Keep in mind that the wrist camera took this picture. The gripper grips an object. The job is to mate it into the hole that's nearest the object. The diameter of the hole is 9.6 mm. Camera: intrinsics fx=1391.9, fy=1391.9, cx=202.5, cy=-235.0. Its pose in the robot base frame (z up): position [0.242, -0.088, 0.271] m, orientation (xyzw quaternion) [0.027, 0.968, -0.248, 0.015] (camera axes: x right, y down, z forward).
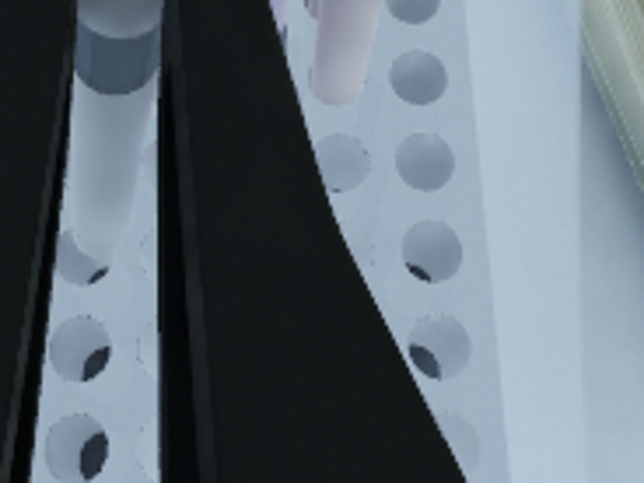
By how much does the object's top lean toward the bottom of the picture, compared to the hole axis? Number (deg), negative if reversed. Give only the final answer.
0

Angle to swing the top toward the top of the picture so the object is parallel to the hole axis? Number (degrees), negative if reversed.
0

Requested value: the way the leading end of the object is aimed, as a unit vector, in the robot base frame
[0.12, -0.01, -0.99]

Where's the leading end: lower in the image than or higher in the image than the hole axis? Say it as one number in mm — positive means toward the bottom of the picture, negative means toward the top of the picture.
-2.9

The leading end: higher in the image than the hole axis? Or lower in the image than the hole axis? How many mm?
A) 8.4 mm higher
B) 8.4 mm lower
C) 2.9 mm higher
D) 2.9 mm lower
C

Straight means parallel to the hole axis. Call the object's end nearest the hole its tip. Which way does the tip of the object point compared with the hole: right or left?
Left

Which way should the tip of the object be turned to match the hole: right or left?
Right

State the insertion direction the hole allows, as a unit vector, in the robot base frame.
[0.00, 0.00, -1.00]

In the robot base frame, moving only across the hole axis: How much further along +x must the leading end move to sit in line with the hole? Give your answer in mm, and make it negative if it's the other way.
2.8

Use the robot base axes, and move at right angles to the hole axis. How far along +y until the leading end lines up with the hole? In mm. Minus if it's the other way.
2.8
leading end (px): [99, 231]
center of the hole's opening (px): [82, 253]
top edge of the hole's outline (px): [84, 221]
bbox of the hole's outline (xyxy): [52, 222, 113, 286]
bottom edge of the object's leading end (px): [98, 260]
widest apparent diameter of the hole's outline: 65 px
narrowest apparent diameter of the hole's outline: 60 px
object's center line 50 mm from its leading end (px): [105, 161]
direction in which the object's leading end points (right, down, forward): [-0.08, 0.47, 0.88]

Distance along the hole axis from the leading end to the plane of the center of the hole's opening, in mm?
Unclear from nearly end-on: roughly 0 to 17 mm. A look from the side would help.
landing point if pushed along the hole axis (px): [100, 234]
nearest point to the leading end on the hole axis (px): [81, 251]
